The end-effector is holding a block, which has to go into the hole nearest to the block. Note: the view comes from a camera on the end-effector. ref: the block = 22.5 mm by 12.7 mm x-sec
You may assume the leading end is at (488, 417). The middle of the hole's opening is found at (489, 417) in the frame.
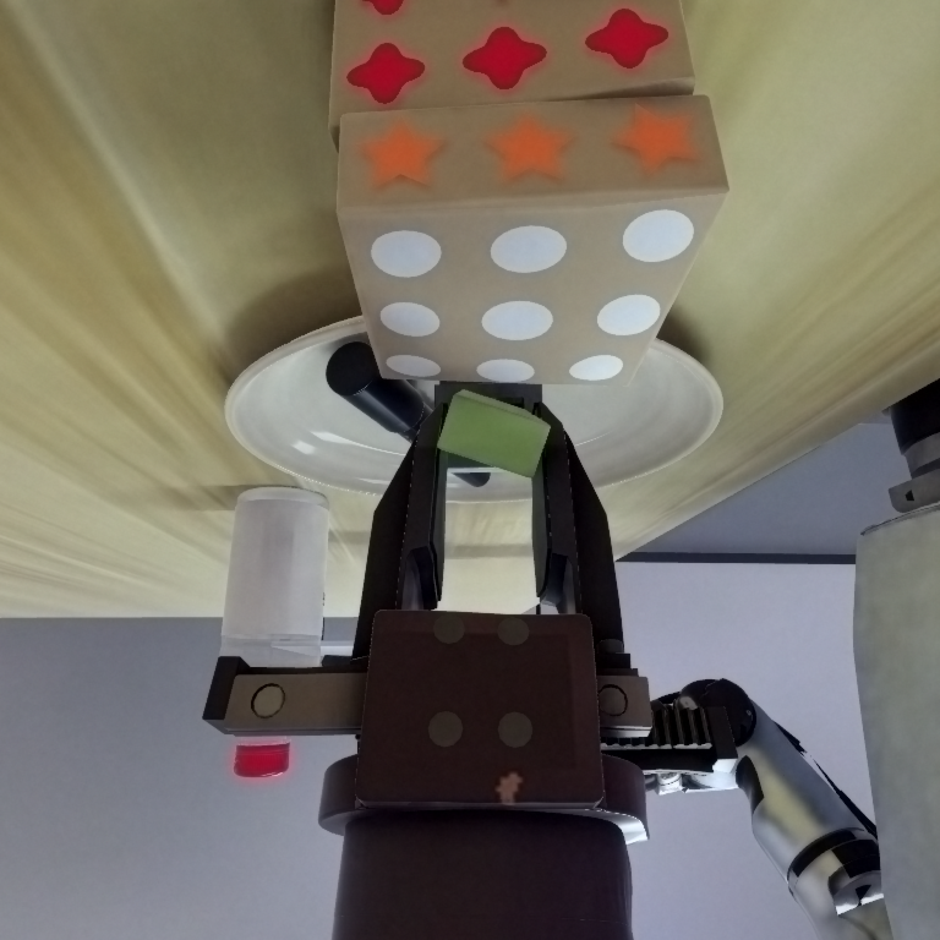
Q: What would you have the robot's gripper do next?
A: Swing the block's rear end 12° up in the image, pivoting on its leading end. Turn it 19° counterclockwise, as seen from its rear end. Then slide it straight in.
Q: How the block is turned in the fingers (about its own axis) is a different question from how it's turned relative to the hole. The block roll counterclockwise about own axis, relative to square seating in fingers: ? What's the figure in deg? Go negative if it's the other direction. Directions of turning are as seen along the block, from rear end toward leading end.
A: -19
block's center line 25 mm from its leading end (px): (490, 422)
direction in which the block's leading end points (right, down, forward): [0.01, -0.14, 0.99]
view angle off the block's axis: 3°
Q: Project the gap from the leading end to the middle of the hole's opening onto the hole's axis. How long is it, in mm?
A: Hard to tell from nearly end-on: probably 0 to 19 mm. A look from the side would help.
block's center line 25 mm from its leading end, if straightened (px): (489, 404)
